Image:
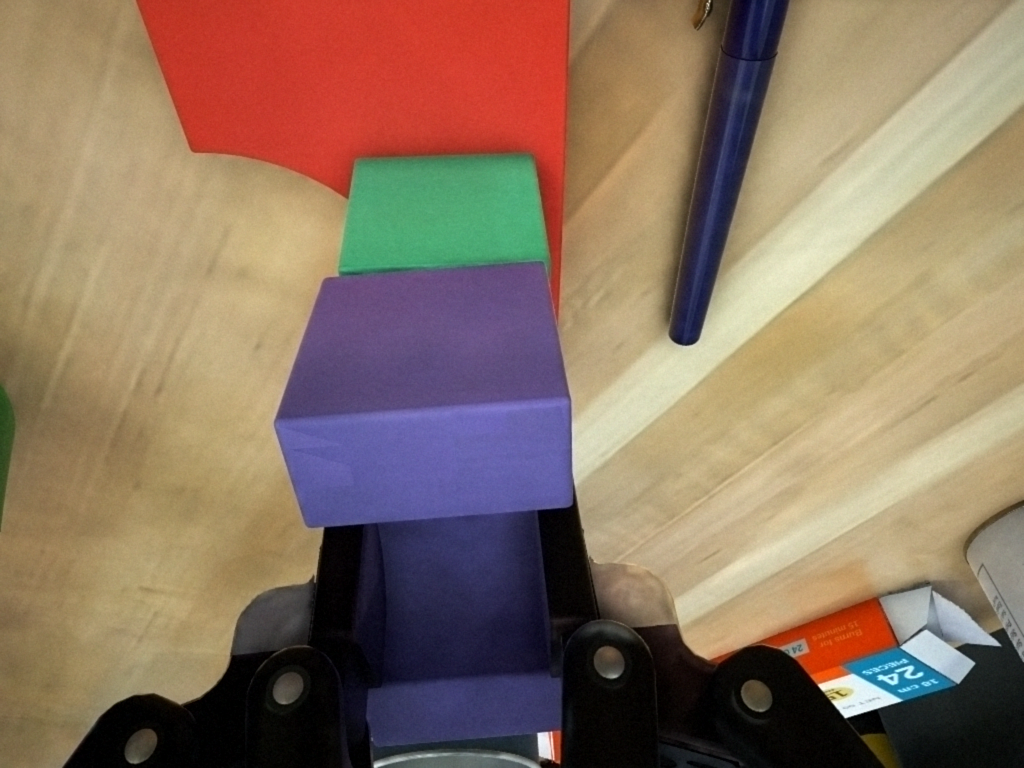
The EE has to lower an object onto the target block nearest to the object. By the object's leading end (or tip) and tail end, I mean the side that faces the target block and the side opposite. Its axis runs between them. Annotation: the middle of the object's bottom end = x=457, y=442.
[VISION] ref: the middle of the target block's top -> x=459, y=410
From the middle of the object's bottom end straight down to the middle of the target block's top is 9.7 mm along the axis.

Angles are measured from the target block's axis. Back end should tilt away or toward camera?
away

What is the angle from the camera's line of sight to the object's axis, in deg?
39°

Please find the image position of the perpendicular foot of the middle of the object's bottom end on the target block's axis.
x=459, y=447

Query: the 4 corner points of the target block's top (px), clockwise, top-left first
x=333, y=269, x=553, y=258, x=546, y=507, x=393, y=516

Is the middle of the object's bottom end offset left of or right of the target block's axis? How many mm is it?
0 mm

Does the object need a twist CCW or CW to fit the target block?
It needs a 2° twist CW.

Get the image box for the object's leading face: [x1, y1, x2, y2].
[321, 257, 556, 578]

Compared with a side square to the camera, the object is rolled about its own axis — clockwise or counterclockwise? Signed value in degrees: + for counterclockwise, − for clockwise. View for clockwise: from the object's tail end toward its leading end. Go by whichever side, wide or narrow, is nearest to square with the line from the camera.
6

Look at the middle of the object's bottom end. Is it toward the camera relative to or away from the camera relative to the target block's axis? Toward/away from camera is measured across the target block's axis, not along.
Toward

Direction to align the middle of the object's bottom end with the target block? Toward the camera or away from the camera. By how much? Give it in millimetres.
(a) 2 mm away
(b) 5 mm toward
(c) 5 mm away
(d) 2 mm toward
a

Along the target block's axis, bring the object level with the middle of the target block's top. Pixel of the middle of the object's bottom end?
x=457, y=405

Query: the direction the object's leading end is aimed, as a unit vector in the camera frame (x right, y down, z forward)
[-0.06, -0.57, 0.82]
